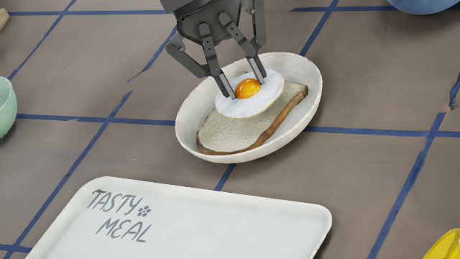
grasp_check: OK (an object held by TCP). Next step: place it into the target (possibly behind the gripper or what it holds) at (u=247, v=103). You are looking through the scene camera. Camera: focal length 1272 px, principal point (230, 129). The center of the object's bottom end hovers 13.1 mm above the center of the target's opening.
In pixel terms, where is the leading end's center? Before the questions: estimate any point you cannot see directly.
(250, 95)
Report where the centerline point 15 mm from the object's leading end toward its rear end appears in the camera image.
(246, 86)
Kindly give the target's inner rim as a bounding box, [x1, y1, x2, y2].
[176, 54, 319, 155]
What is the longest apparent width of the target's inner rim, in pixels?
152 px
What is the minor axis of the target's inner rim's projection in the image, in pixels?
86 px
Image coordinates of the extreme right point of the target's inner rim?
(316, 70)
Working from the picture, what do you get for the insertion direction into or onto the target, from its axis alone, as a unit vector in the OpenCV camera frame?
[0.36, 0.73, 0.58]
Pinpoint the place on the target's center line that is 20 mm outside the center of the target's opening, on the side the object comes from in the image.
(241, 91)
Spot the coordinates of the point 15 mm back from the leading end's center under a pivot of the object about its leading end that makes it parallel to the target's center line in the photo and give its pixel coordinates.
(246, 86)
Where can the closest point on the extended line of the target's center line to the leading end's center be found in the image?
(243, 95)
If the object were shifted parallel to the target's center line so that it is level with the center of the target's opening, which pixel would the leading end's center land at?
(254, 103)
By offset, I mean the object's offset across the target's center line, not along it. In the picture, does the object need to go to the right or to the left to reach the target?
It needs to go to the left.
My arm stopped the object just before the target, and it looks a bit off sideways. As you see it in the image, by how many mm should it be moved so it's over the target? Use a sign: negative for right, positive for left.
+8 mm
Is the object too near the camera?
Yes
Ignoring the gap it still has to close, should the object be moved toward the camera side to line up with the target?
No
